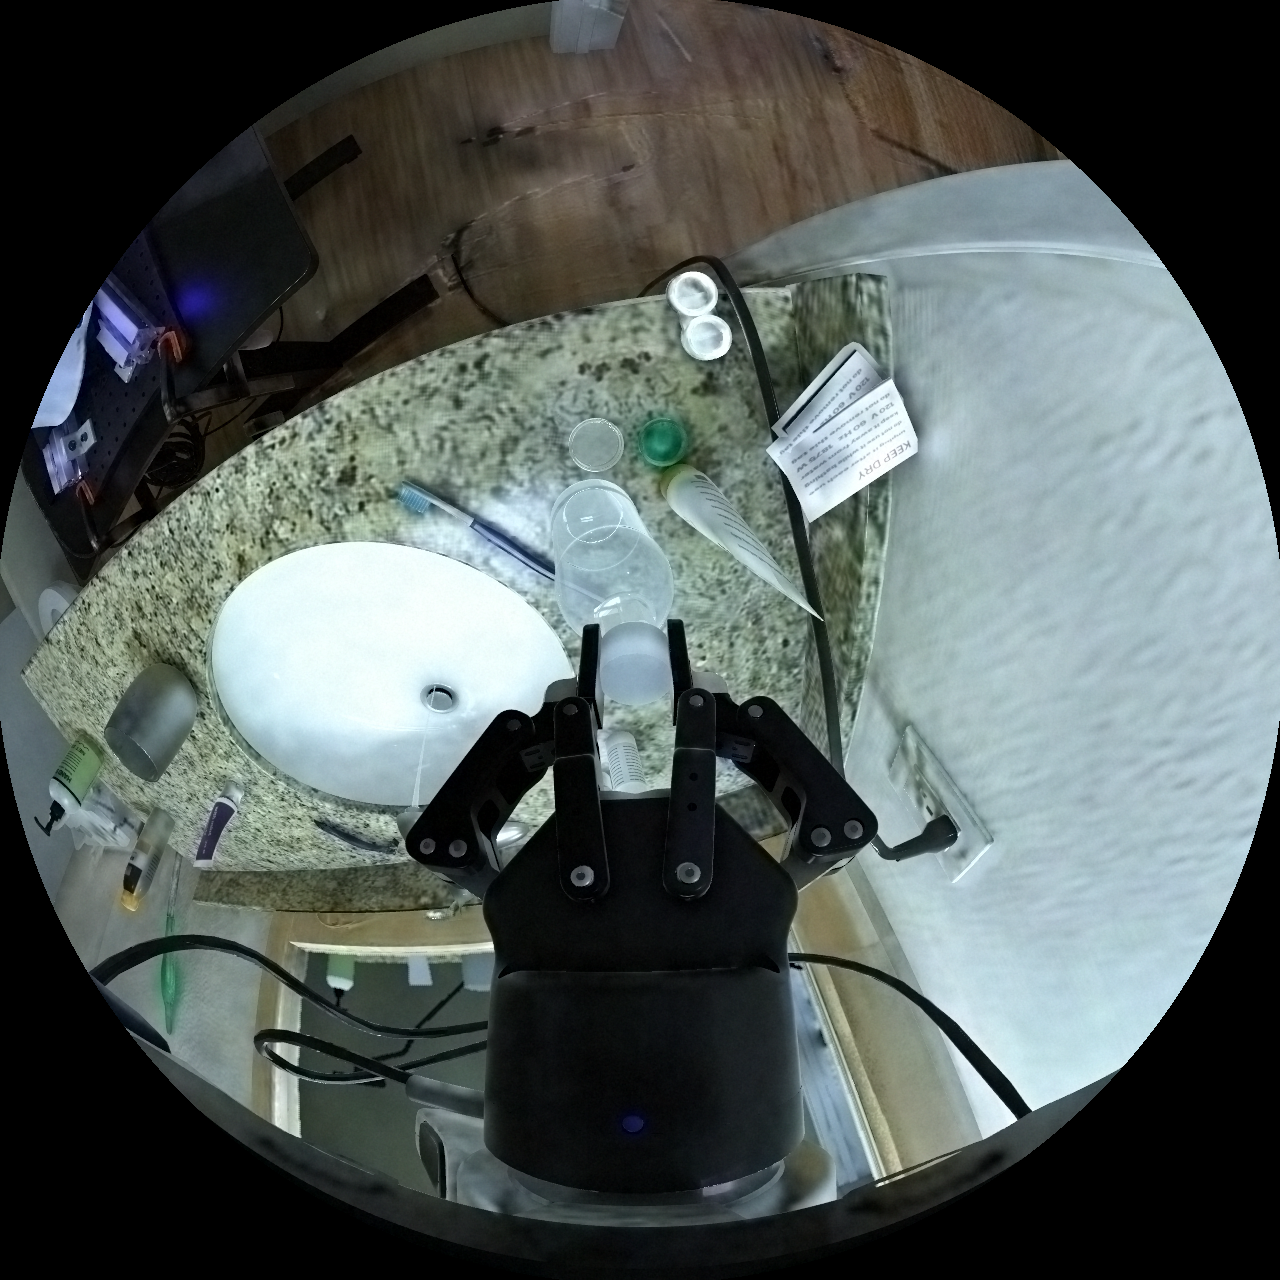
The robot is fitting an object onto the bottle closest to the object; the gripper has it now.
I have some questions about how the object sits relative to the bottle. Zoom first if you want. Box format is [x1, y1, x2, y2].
[560, 600, 680, 720]
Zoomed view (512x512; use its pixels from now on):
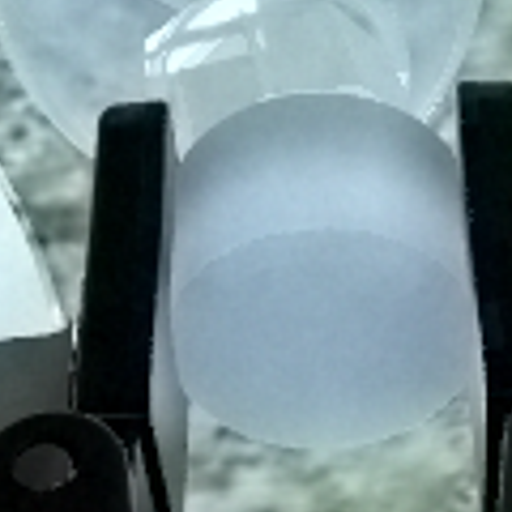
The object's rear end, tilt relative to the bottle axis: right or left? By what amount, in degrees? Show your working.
Leading end at (319, 211)
10 mm back along its center line: (320, 283)
If it were straight, that would be at (338, 275)
The difference has a component of 19.3 px left
At about 10.97 px/mm, that's 19.3 / 10.97 = 1.8 mm
Its rear end leans asin(1.8 / 10) = 10° that way, so its leading end points right
So: 10° left
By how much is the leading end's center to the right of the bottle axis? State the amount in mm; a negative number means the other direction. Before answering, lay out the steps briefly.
Leading end at (319, 211), bottle at (311, 185)
Gap along the axis ≈ 4.3 mm
Pushed straight on, it lands at (311, 185)
Its miss has a component of 0.2 px left
Scale that way ≈ 10.31 px/mm
Offset = 0.2 / 10.31 = 0.0 mm
So: 0.0
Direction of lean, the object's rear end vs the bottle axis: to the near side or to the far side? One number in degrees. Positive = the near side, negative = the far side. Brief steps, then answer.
If it were straight, the object would be seen about 38° from end-on
It's seen about 41° from end-on
Its rear end leans 41 - 38 = 3° to the far side, so its leading end points to the near side
So: -3
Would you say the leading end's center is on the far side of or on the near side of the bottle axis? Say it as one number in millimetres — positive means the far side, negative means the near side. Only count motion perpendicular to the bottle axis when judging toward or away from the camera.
0.0
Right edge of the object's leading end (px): (468, 183)
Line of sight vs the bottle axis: 37°
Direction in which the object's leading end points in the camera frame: [-0.03, -0.64, 0.77]
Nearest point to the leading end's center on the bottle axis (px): (319, 211)
